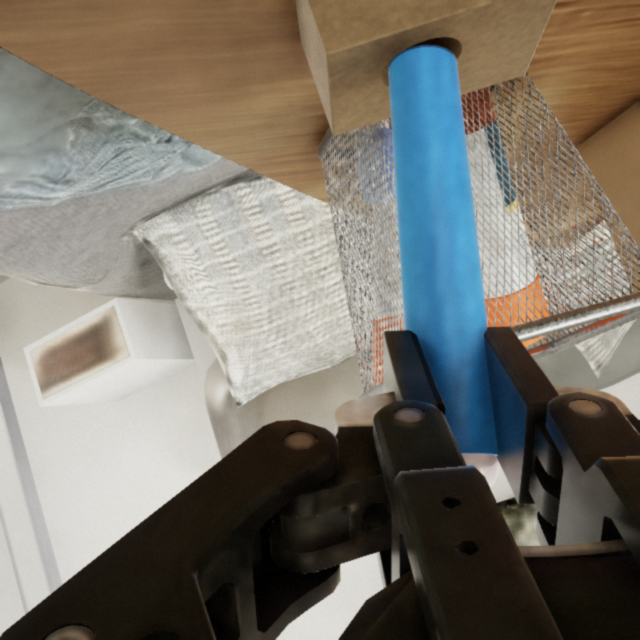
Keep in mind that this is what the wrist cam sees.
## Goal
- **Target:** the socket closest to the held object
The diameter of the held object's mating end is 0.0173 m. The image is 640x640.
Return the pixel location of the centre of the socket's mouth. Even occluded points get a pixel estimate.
(421, 63)

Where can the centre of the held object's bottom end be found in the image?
(422, 67)

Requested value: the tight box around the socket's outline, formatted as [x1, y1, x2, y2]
[380, 37, 462, 87]

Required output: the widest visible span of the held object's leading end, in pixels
70 px

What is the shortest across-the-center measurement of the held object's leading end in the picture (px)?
42 px

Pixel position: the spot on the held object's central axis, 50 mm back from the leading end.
(438, 251)

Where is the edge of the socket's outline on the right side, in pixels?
(461, 45)

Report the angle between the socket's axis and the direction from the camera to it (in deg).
64°

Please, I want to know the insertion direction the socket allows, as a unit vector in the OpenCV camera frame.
[-0.30, -0.94, 0.19]

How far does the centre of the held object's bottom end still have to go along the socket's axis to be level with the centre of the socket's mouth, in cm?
0.7 cm

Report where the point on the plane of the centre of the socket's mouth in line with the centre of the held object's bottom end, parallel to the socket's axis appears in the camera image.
(412, 41)

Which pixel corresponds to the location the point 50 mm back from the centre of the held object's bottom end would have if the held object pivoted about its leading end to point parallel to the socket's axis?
(491, 251)

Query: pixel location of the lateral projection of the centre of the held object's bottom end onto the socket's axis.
(430, 87)

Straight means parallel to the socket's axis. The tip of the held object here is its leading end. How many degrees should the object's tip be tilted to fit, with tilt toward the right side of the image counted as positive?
-13°

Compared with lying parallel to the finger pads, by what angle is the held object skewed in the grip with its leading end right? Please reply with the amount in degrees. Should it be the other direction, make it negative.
+1

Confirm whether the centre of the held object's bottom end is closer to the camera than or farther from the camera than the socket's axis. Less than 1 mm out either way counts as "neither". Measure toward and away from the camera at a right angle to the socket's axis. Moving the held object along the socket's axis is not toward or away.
Closer

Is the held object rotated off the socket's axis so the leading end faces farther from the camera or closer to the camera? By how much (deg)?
Farther, 12°

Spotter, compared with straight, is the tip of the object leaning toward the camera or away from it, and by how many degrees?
Away from the camera, 12°

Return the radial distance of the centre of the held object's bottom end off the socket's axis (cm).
1.3 cm
